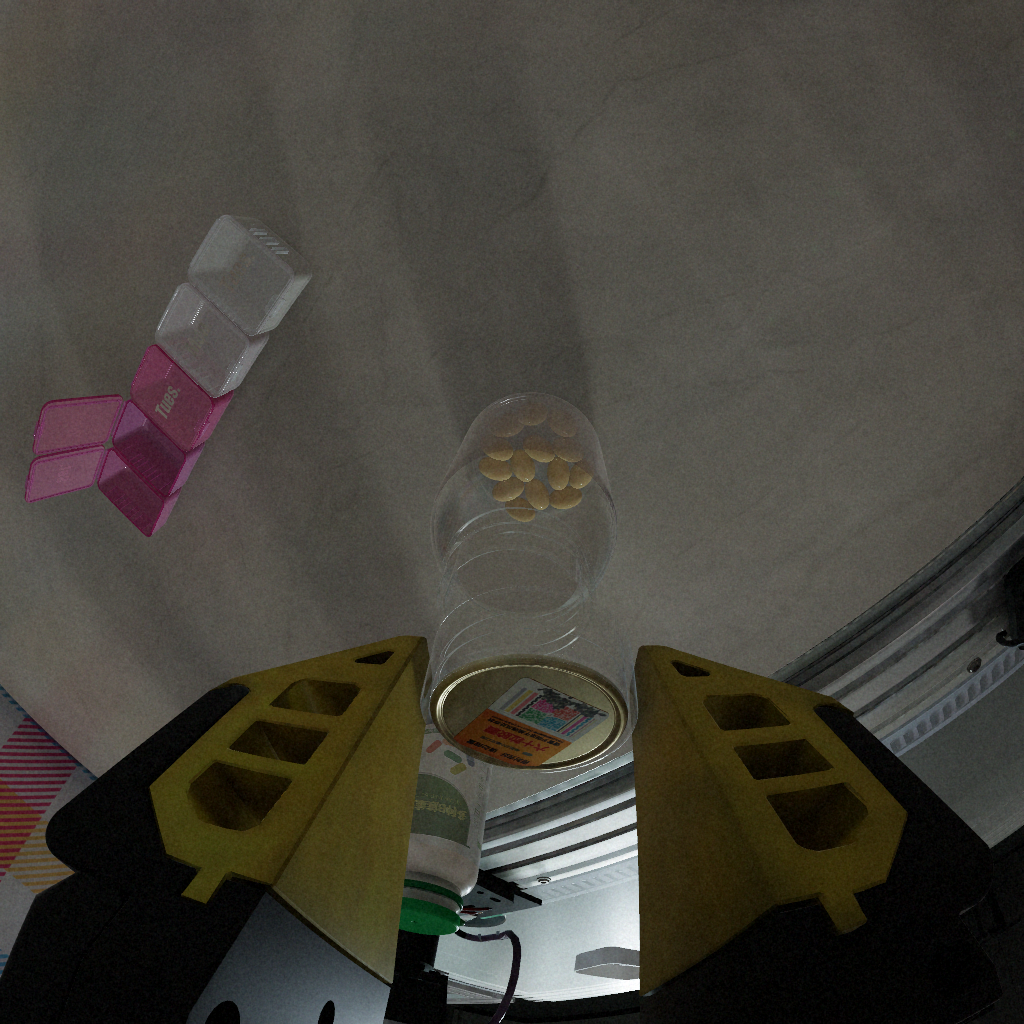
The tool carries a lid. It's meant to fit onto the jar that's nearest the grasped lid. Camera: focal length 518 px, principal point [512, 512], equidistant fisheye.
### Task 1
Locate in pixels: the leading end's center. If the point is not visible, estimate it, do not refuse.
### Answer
[532, 660]

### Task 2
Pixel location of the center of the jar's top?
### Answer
[513, 610]

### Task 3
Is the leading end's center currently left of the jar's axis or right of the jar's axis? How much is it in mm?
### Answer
5 mm right

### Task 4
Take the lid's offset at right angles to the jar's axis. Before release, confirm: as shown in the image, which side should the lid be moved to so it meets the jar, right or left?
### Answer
Left

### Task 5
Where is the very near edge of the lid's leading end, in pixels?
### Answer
[541, 585]

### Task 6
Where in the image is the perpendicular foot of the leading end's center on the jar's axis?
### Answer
[508, 648]

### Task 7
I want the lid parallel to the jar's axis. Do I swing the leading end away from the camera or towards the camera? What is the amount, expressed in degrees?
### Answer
5° away

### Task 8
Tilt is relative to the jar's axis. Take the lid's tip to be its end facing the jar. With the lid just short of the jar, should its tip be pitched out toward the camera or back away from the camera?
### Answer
Back away from the camera

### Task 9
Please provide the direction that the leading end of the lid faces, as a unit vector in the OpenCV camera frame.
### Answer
[0.08, -0.53, 0.84]

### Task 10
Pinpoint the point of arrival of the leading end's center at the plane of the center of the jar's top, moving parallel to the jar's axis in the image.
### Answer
[535, 622]

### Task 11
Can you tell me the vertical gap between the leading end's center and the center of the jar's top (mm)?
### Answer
12

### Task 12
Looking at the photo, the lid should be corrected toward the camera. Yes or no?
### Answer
Yes

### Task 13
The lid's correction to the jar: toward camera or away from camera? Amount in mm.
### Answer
Toward camera, 3 mm.

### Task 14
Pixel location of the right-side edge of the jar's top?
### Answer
[592, 617]

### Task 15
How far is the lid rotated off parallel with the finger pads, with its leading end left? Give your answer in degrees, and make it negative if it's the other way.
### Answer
-1

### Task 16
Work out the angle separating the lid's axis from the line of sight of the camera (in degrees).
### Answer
49
